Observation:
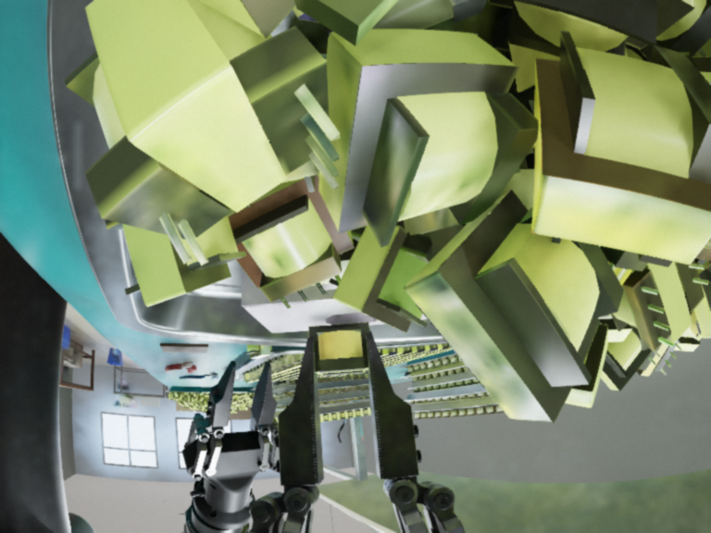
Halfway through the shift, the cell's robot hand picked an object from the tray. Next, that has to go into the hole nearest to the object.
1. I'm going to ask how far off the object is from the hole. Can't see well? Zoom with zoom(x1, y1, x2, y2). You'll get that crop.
zoom(270, 280, 440, 450)
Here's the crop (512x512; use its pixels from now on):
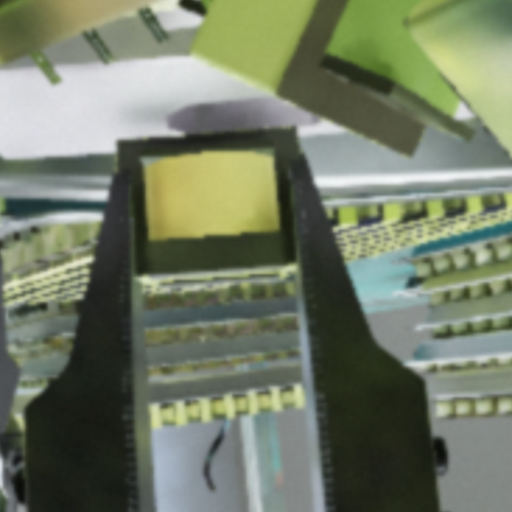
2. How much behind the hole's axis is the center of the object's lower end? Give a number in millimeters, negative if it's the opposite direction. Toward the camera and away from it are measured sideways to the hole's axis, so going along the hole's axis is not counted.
-5.3
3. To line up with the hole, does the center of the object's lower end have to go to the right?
yes
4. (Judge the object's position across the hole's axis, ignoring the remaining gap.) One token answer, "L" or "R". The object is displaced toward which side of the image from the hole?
L
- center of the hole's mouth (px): (255, 116)
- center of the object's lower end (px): (207, 139)
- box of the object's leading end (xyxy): [115, 125, 297, 151]
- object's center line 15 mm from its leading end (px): (215, 248)
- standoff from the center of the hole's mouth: 3.9 mm
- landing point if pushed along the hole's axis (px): (204, 111)
